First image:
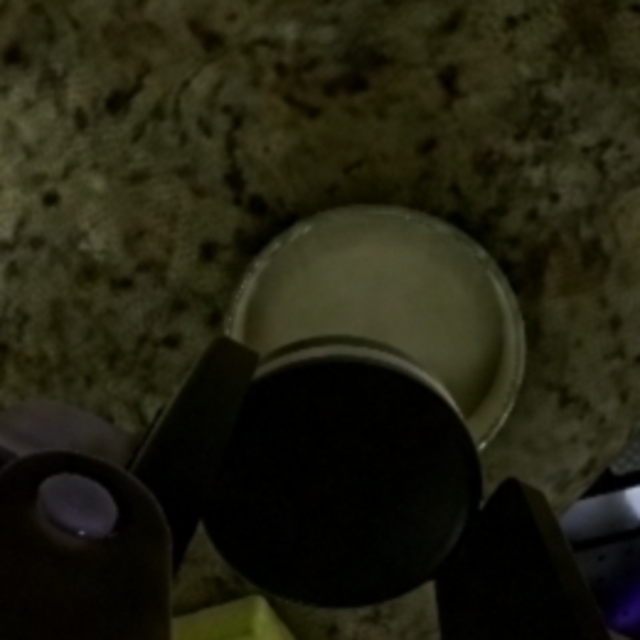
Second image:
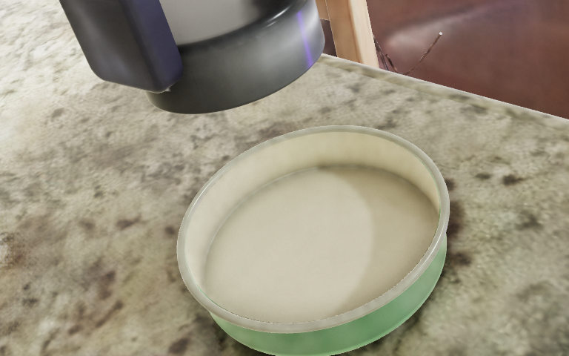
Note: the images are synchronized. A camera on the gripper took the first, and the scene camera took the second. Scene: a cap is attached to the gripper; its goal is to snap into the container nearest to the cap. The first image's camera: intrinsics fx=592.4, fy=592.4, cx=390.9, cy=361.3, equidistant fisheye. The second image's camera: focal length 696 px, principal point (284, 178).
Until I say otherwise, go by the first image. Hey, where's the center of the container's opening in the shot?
(372, 361)
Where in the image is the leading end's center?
(336, 458)
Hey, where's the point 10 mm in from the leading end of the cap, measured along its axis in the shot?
(339, 491)
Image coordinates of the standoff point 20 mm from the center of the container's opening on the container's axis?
(371, 395)
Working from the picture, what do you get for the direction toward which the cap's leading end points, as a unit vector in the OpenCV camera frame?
[-0.12, -0.32, 0.94]
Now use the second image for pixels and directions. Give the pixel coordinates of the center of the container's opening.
(307, 212)
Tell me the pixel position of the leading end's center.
(234, 64)
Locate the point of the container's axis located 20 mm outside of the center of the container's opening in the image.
(289, 157)
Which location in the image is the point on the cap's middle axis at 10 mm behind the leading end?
(220, 21)
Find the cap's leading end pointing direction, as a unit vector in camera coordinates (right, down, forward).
[0.26, 0.78, 0.56]
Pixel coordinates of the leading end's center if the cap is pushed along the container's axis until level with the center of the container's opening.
(293, 227)
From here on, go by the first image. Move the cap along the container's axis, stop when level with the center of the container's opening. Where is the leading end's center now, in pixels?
(351, 348)
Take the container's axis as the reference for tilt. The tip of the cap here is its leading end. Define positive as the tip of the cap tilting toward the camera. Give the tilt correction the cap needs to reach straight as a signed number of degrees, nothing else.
2
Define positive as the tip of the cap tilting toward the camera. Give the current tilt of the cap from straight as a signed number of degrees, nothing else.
-2
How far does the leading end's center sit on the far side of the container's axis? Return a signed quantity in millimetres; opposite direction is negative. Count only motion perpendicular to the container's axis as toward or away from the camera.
-3
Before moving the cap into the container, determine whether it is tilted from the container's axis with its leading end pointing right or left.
left
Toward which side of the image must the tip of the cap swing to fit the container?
Right
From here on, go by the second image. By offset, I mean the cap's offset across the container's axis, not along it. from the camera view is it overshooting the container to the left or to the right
to the left
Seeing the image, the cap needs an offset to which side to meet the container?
The right
